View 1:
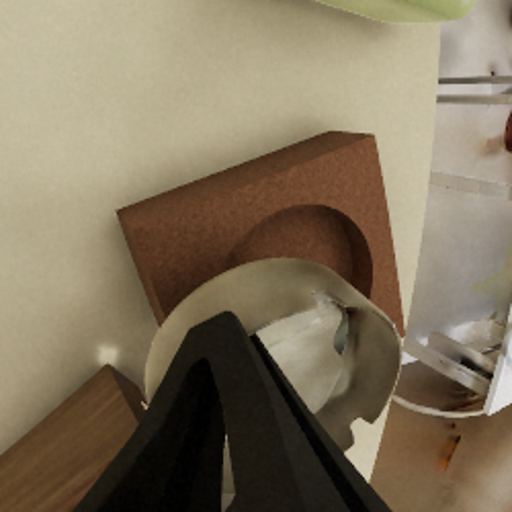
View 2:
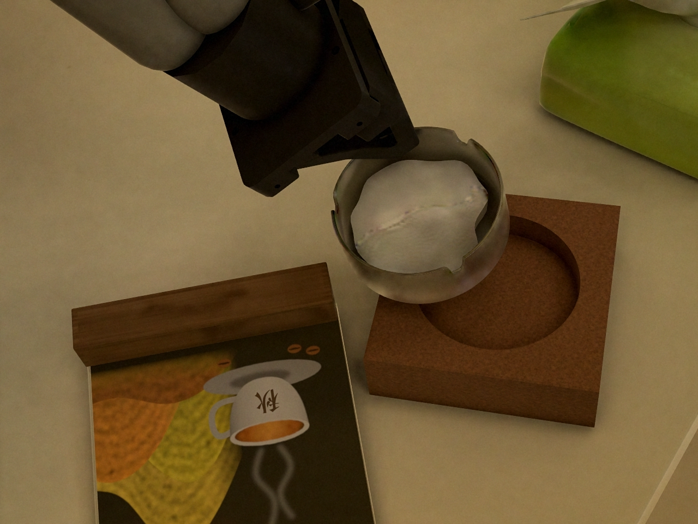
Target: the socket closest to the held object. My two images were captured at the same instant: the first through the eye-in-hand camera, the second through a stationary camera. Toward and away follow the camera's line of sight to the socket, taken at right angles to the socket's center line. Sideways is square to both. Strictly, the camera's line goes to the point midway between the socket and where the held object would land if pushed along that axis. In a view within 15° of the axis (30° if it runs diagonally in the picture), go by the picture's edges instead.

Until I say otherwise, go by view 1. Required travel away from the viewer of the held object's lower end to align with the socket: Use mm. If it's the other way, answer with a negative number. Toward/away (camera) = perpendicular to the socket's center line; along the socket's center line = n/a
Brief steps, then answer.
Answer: View 1: leading end at x=257, y=357, socket at x=299, y=298
View 2: leading end at x=426, y=230, socket at x=496, y=279
Let g be the gap along the axis, d the offset away from view 1's camera, and s the offset downward in view 1
s ≈ 28.2 mm
In view 1 it looks -0.5 mm out along the axis: 0.63 g + 0.77 d - 0.08 s = -0.5
In view 2 it looks 23.7 mm out along the axis: 0.58 g - 0.76 d - 0.29 s = 23.7
Solving: g = 28.0 mm, d = -20.6 mm
So: 20.6
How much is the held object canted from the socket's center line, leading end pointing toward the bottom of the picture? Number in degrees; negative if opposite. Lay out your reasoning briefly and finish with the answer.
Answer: Leading end at x=257, y=357
10 mm back along its center line: x=269, y=374
If it were straight, that would be at x=270, y=370
The difference has a component of 4.4 px toward the bottom of the picture
At about 2.92 px/mm, that's 4.4 / 2.92 = 1.5 mm
Its back end leans asin(1.5 / 10) = 9° that way, so its leading end points toward the top of the picture
So: -9
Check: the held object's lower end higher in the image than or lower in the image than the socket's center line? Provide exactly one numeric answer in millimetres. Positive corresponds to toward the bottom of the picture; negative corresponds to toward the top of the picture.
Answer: 28.2
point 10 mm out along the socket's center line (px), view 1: x=311, y=306
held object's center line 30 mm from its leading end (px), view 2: x=415, y=198
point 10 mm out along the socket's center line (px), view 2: x=496, y=267
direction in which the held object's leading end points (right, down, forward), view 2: [0.22, 0.48, 0.85]
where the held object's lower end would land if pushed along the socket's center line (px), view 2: x=429, y=264
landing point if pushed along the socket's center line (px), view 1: x=225, y=325
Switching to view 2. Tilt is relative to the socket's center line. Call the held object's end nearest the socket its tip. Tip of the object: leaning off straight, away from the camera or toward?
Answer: Away
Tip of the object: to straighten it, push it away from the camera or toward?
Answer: Toward
